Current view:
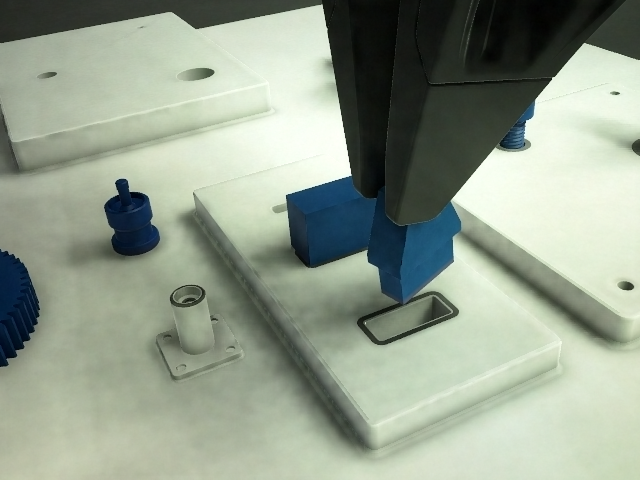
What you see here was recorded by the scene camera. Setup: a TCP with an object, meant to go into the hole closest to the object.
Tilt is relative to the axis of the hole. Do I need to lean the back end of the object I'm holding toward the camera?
No.

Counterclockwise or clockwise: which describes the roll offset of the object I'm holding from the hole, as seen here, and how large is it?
Counterclockwise, 16°.

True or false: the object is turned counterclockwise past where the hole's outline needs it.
True

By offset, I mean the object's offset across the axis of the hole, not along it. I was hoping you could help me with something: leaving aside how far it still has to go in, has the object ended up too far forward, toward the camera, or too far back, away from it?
back

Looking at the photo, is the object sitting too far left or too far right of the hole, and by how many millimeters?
Too far right, 2.3 mm

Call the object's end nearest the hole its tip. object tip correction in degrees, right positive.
-4
